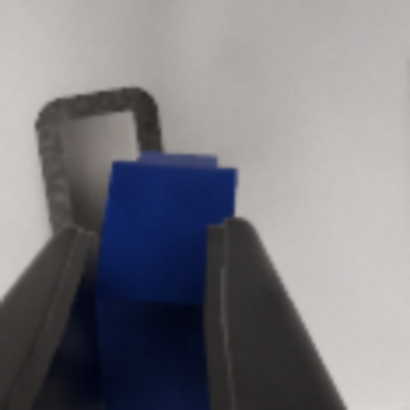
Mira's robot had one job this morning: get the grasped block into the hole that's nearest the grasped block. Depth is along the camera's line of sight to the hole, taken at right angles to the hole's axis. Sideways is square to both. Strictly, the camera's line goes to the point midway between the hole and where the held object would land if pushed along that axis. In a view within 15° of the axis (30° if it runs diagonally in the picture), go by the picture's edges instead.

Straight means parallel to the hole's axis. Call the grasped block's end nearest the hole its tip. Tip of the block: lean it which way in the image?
Left
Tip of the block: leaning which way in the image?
Right
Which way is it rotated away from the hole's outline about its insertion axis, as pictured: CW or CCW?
CW
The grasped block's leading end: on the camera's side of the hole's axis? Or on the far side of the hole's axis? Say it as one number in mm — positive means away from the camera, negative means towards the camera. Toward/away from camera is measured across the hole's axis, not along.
2
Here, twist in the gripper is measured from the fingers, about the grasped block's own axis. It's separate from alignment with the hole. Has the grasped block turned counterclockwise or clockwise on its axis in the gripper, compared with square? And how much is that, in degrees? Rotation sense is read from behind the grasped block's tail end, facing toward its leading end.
7° clockwise
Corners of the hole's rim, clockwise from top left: [57, 121], [135, 108], [159, 300], [85, 312]
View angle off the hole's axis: 15°
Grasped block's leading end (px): [171, 254]
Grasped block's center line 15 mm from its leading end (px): [162, 312]
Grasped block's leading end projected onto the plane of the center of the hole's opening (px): [153, 219]
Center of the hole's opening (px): [109, 213]
